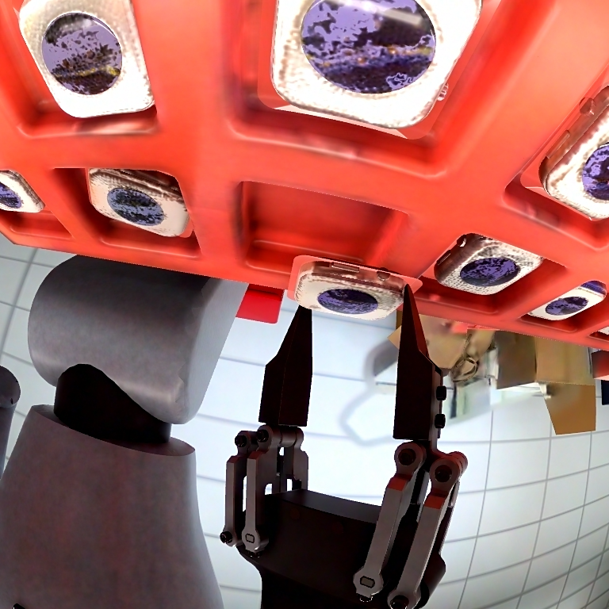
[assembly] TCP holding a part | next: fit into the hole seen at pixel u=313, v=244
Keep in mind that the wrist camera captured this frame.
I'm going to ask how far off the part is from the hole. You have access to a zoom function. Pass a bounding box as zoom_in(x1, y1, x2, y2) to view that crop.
zoom_in(120, 80, 490, 450)
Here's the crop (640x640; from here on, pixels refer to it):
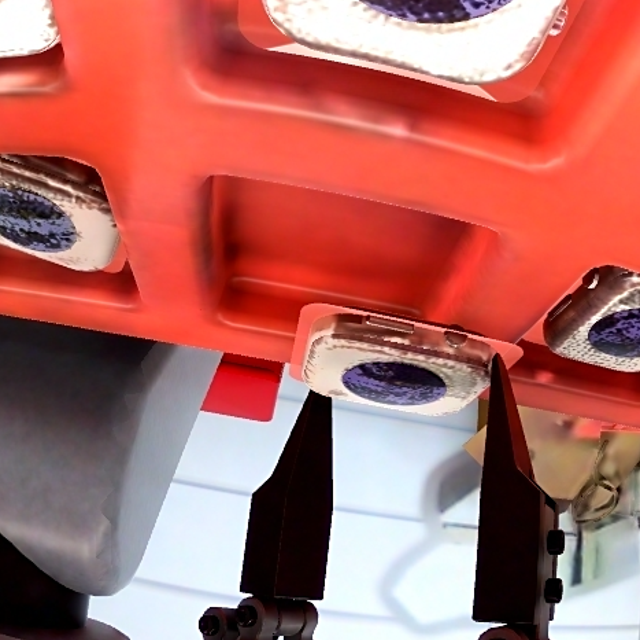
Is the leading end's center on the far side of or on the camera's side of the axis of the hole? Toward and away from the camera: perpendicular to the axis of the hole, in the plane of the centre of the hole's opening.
Far side
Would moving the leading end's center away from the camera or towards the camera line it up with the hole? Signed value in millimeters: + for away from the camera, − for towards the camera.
-25.8
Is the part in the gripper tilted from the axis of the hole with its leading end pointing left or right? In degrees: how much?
0°
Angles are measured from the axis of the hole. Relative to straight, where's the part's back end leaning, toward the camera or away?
It's leaning toward the camera.
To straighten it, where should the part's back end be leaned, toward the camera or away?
It should be leaned away from the camera.
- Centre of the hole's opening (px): (334, 284)
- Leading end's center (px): (397, 350)
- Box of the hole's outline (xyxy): [189, 172, 517, 360]
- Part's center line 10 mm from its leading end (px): (394, 386)
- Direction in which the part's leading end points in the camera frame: [0.15, -0.92, 0.37]
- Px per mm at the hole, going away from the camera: 2.5
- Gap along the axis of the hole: 1.4 mm
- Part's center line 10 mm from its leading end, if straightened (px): (394, 386)
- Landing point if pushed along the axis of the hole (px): (398, 345)
